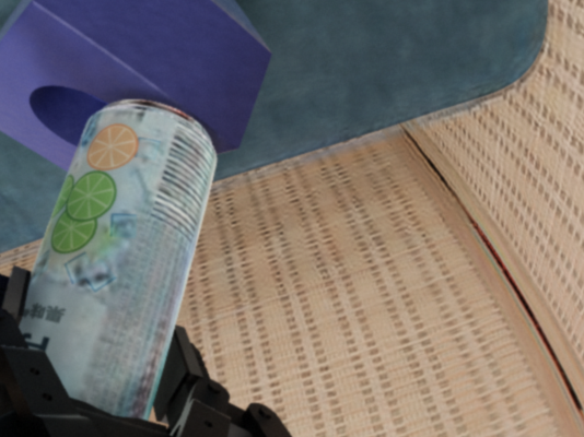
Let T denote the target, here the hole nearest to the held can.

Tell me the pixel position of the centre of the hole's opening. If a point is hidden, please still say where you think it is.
(86, 125)
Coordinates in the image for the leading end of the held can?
(153, 135)
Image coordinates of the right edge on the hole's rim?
(143, 152)
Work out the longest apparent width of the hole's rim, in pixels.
127 px
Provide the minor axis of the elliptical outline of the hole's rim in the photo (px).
53 px
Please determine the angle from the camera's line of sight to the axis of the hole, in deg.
66°
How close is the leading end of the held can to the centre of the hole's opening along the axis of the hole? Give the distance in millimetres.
3.8 mm
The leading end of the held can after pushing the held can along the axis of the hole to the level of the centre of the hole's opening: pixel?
(157, 128)
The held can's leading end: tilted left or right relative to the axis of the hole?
Left
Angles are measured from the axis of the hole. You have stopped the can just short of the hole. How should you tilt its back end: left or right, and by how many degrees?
Left, 5°
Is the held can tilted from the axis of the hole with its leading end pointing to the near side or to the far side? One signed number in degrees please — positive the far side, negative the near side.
+5
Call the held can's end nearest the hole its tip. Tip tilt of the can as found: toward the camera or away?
As found, the tip is tilted 5° away from the camera.
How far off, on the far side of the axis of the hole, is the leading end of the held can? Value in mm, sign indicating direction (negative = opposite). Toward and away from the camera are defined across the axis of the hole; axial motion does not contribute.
-27.3
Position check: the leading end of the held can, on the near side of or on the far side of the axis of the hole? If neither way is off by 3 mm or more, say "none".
Near side
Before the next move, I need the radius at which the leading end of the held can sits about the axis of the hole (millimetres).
39.5 mm
